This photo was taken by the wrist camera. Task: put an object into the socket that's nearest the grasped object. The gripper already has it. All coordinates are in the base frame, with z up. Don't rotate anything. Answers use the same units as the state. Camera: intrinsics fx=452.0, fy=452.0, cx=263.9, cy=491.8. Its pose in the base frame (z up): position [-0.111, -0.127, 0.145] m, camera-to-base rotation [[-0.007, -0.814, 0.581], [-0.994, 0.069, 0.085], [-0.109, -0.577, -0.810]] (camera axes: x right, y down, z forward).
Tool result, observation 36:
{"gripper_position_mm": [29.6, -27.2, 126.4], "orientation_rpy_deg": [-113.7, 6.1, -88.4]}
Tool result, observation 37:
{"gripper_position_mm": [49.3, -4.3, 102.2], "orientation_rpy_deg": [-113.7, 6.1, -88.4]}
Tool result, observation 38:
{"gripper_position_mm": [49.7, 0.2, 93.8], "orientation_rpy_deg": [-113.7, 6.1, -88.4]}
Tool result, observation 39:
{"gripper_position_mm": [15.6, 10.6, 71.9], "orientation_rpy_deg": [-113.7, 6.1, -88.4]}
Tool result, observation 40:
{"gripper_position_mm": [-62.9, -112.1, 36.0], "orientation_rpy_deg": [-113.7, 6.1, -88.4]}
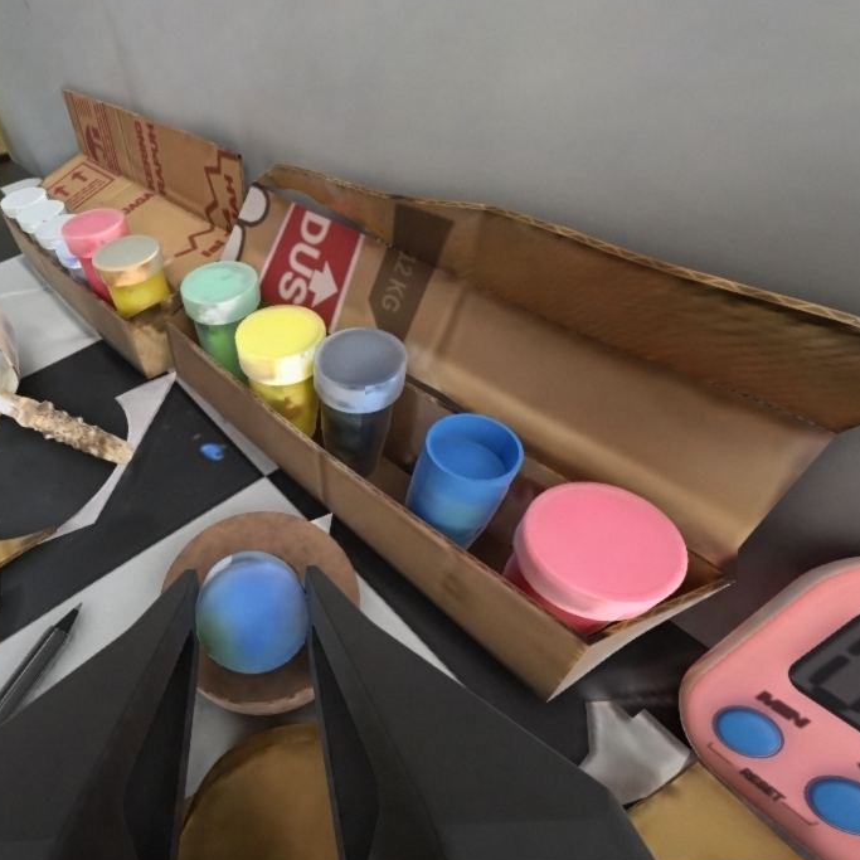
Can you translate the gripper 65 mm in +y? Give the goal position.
[-62.9, -47.1, 36.0]
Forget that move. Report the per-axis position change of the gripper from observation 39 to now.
[-78.5, -122.7, -35.9]
